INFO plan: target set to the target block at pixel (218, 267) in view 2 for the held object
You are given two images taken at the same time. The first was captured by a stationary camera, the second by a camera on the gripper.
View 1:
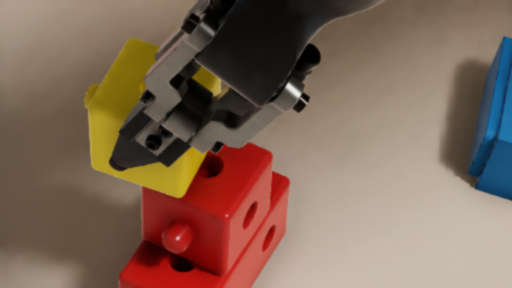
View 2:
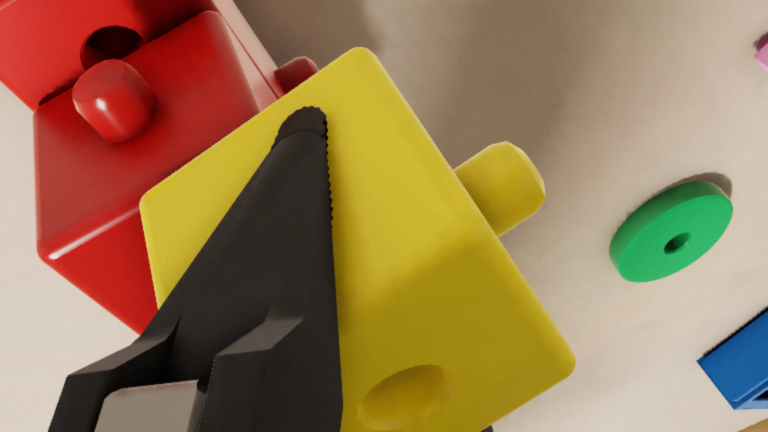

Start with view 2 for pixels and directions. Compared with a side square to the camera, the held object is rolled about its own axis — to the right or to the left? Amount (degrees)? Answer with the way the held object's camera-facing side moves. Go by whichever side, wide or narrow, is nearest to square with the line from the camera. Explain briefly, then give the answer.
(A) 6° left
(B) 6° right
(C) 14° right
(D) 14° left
Across its leading end, its midline runs from (215, 261) to (419, 123)
Square to the camera, that would run from (200, 244) to (428, 144)
So it's rolled about 14° to the left
So: D

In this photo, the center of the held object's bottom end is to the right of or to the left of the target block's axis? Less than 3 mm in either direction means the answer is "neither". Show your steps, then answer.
Leading end at (315, 193), target block at (218, 267)
Gap along the axis ≈ 1.7 mm
Pushed straight on, it lands at (312, 186)
Its miss has a component of 116.2 px to the right
Scale that way ≈ 7.06 px/mm
Offset = 116.2 / 7.06 = 16.5 mm
So: Right

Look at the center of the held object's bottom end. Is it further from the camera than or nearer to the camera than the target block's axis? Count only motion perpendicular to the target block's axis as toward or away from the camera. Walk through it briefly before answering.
View 2: leading end at (315, 193), target block at (218, 267)
View 1: leading end at (156, 149), target block at (207, 163)
Let g be the gap along the axis, d the offset away from view 2's camera, and s the offset to the right in view 2
s ≈ 16.5 mm
In view 2 it looks -6.0 mm out along the axis: 0.73 g + 0.68 d - 0.07 s = -6.0
In view 1 it looks -18.1 mm across the axis (right is positive): 0.68 d - 0.73 s = -18.1
Solving: g = 1.7 mm, d = -8.9 mm
So: Nearer

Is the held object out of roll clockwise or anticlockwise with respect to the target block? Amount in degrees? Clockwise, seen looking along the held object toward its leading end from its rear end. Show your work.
Across its leading end, its midline runs from (215, 261) to (419, 123)
Matched to the target block, that would run from (209, 256) to (423, 130)
So it's rolled about 5° anticlockwise
So: Anticlockwise, 5°
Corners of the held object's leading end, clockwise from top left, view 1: (131, 99), (221, 129), (181, 201), (89, 170)
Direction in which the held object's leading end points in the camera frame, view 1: [-0.03, 0.62, 0.78]
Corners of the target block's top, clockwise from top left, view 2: (37, 264), (258, 132), (362, 268), (185, 372)
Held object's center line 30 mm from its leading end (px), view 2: (390, 362)
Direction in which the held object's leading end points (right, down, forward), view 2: [-0.34, -0.65, 0.68]
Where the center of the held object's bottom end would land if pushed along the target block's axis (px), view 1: (156, 152)

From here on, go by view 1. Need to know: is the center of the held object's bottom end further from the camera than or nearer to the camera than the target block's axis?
Further

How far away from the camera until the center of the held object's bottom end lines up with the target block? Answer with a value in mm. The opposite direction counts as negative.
-5.0

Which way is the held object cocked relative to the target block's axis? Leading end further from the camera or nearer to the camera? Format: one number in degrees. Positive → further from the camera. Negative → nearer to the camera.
1
